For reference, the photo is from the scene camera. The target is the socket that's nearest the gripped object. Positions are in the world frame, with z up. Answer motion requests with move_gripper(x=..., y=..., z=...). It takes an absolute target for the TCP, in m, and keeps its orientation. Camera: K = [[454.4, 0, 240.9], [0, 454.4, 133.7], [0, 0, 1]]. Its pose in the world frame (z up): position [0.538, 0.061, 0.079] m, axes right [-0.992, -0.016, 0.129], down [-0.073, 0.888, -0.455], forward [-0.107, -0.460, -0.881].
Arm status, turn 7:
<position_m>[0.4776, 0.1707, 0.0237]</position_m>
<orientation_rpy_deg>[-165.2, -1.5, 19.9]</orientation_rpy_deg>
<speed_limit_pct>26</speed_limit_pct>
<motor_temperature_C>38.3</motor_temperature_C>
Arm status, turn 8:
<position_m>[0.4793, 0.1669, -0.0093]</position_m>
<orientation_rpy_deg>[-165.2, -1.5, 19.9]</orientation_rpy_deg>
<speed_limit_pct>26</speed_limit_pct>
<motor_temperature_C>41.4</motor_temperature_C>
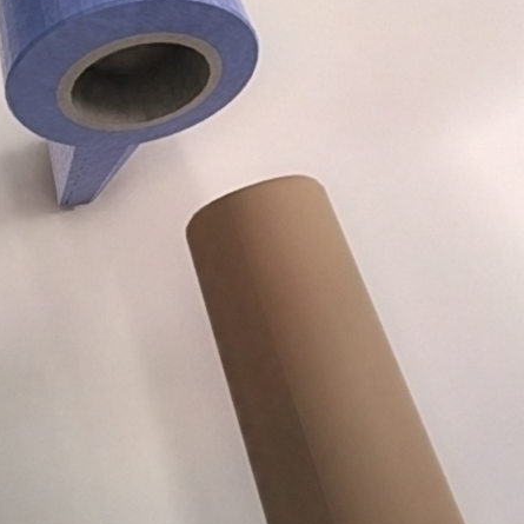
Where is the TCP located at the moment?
[0.4793, 0.1669, -0.0093]

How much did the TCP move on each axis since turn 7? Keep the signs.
[0.0017, -0.0038, -0.0330]

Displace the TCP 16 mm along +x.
move_gripper(x=0.4953, y=0.1669, z=-0.0093)

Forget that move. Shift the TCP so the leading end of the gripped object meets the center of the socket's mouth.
move_gripper(x=0.5006, y=0.1459, z=-0.0081)
